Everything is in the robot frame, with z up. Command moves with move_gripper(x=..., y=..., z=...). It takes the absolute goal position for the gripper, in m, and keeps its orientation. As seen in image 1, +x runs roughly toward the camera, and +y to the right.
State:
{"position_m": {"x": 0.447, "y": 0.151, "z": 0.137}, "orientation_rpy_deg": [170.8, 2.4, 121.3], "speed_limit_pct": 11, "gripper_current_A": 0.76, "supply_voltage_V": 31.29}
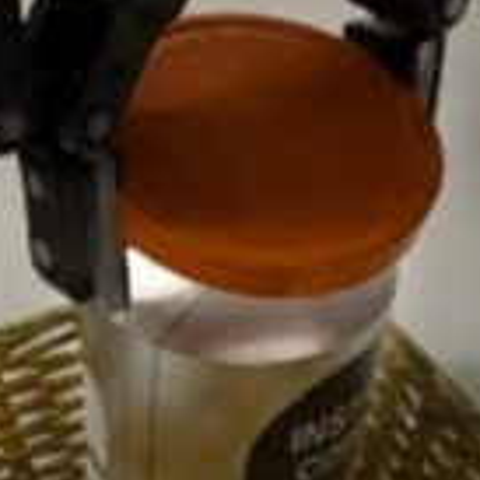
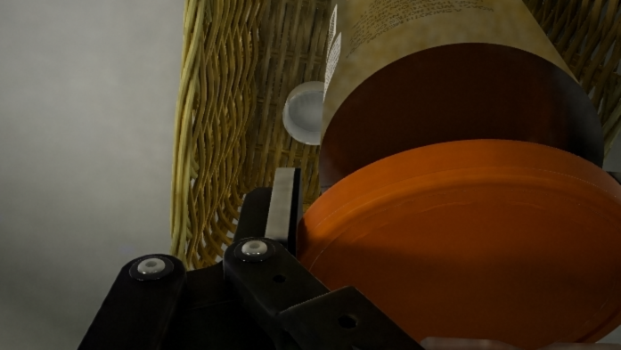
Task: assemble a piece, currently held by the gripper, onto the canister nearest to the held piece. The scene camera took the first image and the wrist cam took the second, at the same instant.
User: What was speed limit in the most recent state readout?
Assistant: 11%
